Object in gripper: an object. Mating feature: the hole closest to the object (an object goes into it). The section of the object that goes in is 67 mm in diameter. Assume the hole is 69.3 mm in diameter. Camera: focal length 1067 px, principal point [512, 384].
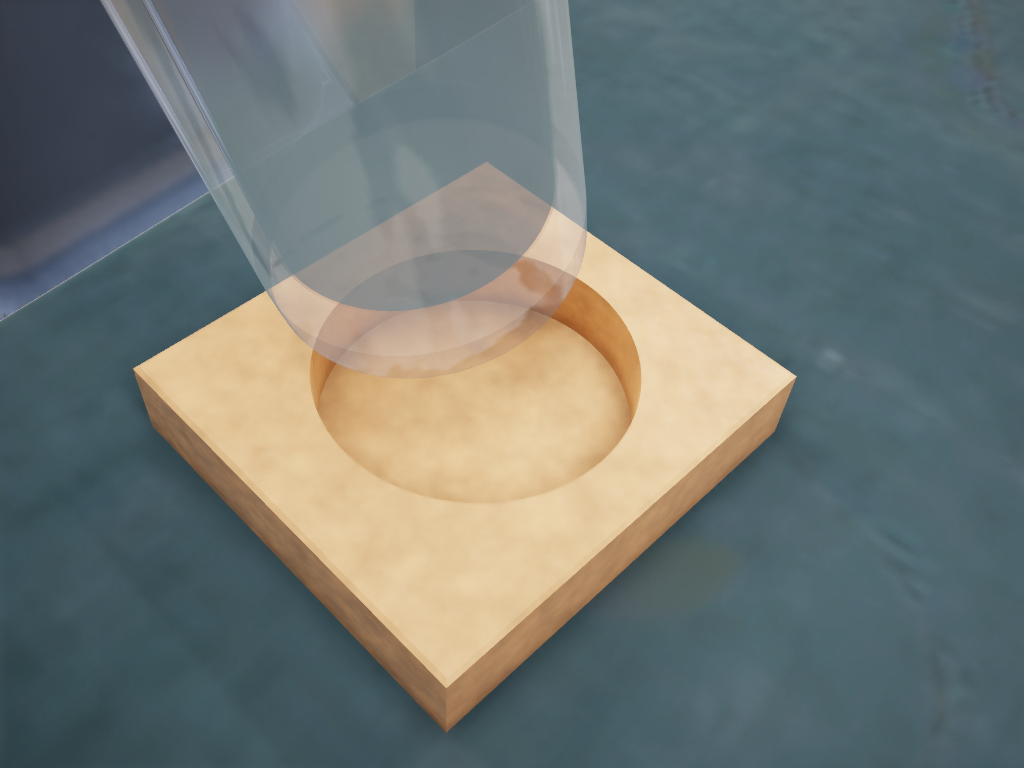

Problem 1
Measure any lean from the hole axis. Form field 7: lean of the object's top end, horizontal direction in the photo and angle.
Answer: Left, 10°

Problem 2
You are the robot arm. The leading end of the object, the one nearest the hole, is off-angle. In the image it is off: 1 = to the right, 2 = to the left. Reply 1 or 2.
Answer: 1

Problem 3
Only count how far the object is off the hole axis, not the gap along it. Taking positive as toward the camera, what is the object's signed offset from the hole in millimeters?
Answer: -17.3 mm

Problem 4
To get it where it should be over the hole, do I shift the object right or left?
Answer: right

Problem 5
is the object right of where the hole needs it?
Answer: no

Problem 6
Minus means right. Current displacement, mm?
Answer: 10.8 mm

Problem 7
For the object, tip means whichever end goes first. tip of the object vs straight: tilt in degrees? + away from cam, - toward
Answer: +10°

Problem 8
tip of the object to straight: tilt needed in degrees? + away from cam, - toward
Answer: -10°

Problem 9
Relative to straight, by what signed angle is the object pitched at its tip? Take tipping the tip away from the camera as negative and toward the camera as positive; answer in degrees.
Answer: -10°
